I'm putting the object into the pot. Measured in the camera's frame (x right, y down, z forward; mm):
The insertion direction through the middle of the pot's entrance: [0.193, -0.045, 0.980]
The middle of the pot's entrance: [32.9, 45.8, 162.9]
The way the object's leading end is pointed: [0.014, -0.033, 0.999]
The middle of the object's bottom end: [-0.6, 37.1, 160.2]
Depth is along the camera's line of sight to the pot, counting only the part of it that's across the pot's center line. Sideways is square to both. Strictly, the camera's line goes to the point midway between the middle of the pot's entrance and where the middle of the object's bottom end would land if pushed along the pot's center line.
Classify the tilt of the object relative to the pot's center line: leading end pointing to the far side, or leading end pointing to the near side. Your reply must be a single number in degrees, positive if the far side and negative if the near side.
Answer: 4

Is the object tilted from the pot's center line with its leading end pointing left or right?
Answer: left

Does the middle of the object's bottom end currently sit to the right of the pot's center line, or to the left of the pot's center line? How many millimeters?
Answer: left, 33.6 mm
